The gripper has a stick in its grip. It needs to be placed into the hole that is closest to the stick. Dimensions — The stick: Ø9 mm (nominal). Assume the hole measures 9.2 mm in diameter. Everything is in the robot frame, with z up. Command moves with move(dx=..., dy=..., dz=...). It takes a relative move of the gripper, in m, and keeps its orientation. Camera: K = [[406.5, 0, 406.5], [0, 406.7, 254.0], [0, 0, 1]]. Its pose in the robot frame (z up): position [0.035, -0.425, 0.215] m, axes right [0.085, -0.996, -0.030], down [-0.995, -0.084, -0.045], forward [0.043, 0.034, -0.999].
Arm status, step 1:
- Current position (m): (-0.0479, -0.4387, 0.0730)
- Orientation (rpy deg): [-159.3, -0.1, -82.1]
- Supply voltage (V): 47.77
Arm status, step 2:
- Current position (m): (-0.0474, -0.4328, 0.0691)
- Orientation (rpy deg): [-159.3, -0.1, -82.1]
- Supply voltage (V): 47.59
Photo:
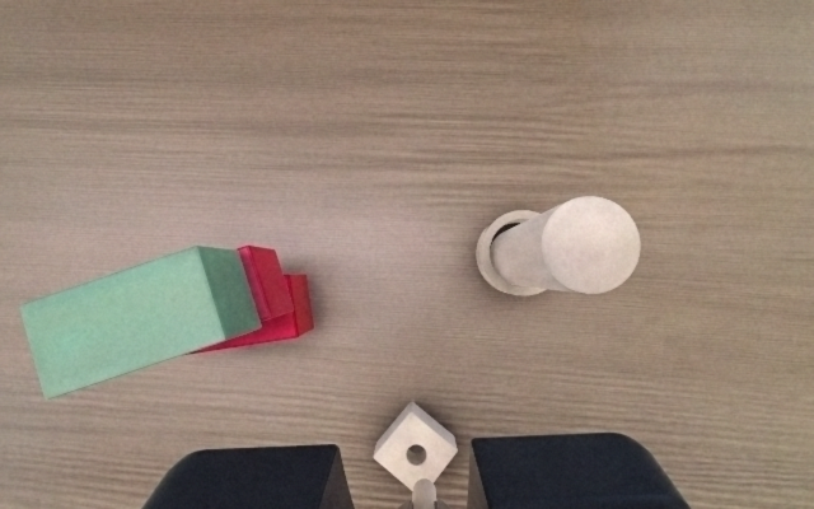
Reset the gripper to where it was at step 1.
move(dx=-0.0005, dy=-0.0059, dz=0.0039)

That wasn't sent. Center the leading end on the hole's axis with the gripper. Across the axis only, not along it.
move(dx=-0.0011, dy=0.0032, dz=0.0000)

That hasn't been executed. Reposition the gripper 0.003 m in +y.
move(dx=0.0000, dy=0.0030, dz=0.0000)
